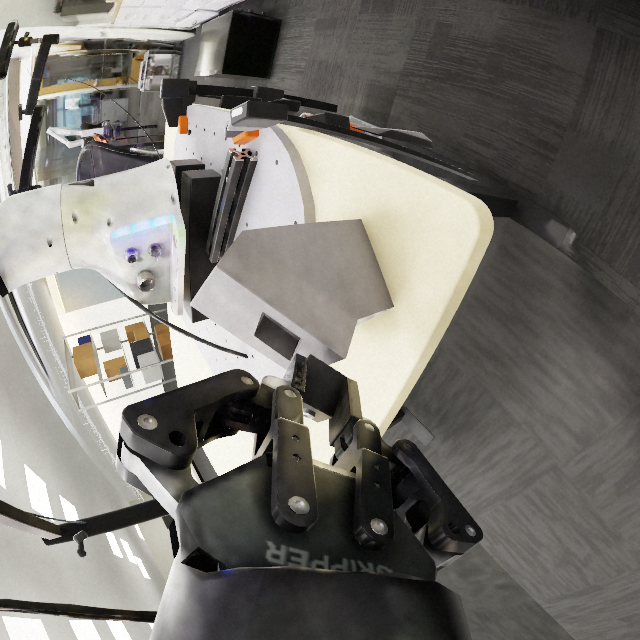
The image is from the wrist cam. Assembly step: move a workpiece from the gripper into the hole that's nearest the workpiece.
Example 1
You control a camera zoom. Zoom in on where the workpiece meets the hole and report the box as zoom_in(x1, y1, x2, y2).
zoom_in(210, 260, 430, 480)
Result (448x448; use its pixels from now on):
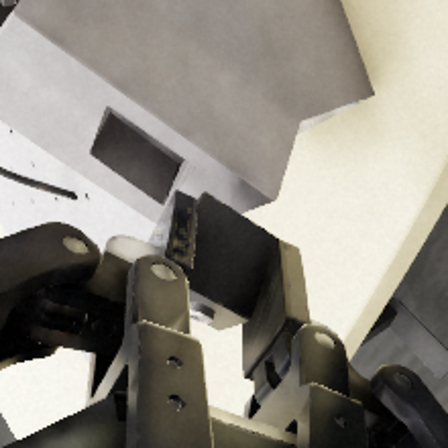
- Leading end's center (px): (227, 226)
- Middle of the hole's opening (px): (137, 160)
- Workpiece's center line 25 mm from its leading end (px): (197, 308)
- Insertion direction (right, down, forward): [0.29, -0.76, 0.59]
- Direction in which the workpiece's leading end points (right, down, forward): [0.32, -0.80, 0.50]
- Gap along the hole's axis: 11.1 mm
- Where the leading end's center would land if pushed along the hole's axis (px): (238, 194)
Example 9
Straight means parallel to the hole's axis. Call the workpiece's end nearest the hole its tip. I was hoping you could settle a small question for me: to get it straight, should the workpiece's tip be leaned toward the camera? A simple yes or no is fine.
No
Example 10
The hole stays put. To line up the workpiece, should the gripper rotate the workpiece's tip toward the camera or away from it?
Rotate the tip 6° away from the camera.
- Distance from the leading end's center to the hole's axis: 31.1 mm
